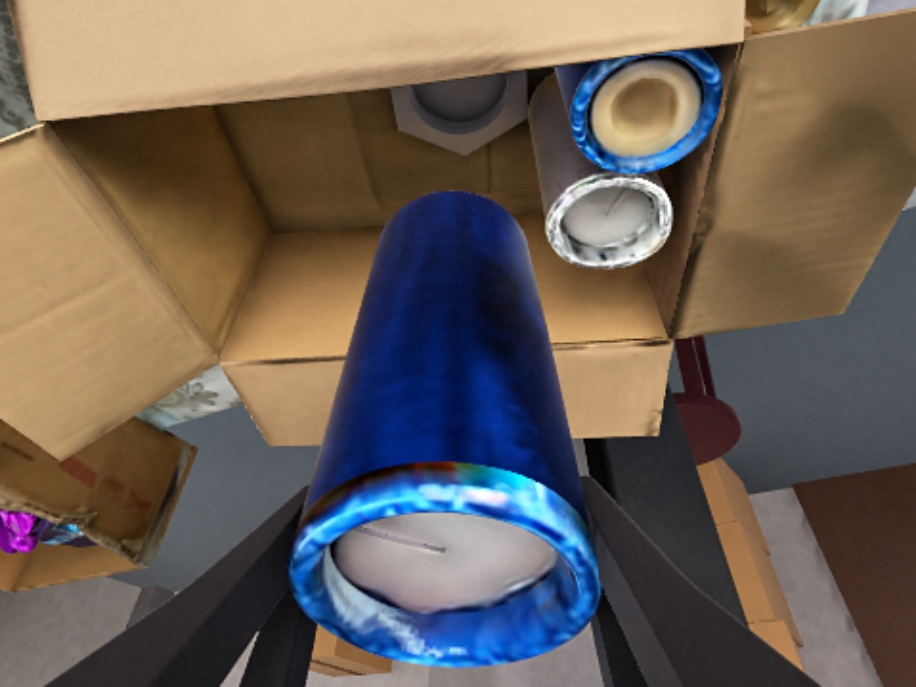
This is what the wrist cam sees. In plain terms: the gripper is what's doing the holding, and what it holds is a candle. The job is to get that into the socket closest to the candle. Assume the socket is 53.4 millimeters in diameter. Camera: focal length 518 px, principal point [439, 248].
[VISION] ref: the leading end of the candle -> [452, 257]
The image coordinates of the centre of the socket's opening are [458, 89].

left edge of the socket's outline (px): [407, 88]
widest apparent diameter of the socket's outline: 101 px
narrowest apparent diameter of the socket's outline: 95 px
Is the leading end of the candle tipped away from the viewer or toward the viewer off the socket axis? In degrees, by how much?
13° away
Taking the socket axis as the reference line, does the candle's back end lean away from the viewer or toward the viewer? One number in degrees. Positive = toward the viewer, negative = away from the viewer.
13
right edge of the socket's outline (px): [508, 91]
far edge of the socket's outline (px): [456, 134]
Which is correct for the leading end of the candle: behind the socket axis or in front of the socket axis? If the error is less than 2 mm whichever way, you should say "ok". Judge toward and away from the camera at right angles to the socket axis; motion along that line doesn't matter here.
ok
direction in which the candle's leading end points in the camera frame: [0.03, -0.49, 0.87]
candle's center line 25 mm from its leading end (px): [451, 299]
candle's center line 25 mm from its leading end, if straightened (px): [450, 313]
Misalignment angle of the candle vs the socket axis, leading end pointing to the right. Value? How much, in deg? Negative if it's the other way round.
0
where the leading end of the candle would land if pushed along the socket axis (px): [457, 88]
